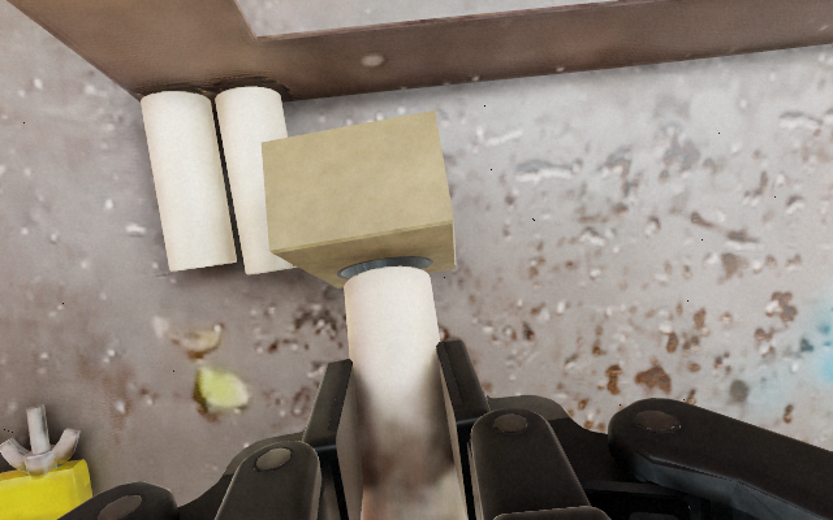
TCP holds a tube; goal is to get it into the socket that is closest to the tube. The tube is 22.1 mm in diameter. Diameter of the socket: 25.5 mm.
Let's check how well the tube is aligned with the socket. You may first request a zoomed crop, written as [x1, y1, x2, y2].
[160, 50, 630, 520]
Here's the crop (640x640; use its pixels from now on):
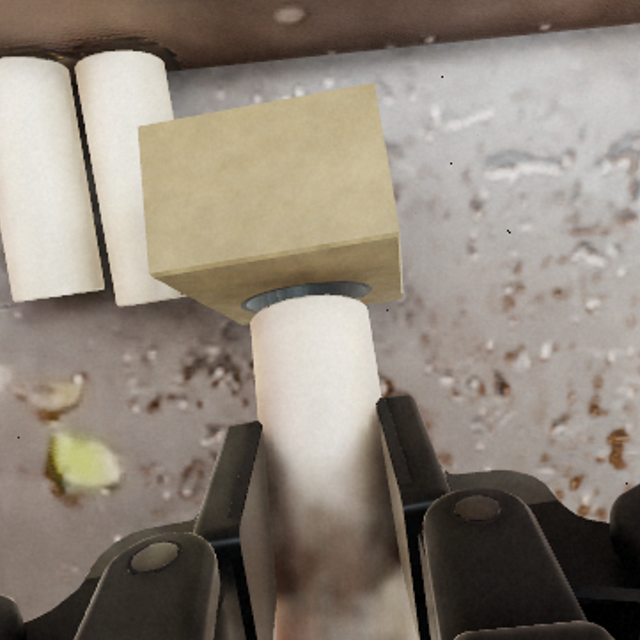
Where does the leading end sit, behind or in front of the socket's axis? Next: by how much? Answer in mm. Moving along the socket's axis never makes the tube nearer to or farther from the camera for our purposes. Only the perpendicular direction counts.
In front, 13.6 mm
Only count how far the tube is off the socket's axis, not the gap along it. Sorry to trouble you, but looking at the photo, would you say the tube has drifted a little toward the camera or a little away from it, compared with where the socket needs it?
toward
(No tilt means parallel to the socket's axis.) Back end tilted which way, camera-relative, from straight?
Toward the camera.
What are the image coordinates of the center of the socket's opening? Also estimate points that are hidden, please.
(306, 298)
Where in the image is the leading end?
(309, 316)
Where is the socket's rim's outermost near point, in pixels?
(305, 285)
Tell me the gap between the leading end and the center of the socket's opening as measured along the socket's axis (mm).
6.3 mm
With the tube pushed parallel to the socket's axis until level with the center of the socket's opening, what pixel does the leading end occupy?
(305, 284)
